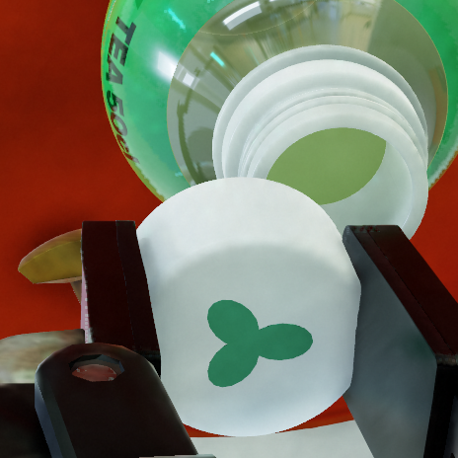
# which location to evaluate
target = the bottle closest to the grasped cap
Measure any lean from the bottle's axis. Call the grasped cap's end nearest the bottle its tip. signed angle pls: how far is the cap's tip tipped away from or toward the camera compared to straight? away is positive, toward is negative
-4.2°
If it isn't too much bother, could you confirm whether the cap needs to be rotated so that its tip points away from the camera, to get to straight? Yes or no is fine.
Yes
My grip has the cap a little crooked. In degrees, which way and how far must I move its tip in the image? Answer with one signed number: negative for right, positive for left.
-2.9°
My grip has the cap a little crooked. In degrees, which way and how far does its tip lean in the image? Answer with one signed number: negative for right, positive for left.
2.9°
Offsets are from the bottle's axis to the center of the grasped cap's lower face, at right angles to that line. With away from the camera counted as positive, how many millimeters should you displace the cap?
-1 mm
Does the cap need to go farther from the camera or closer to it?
Closer to the camera, by 1 mm.
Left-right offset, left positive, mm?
17 mm
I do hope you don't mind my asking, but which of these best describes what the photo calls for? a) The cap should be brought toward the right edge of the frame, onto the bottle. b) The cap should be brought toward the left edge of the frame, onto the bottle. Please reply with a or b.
a
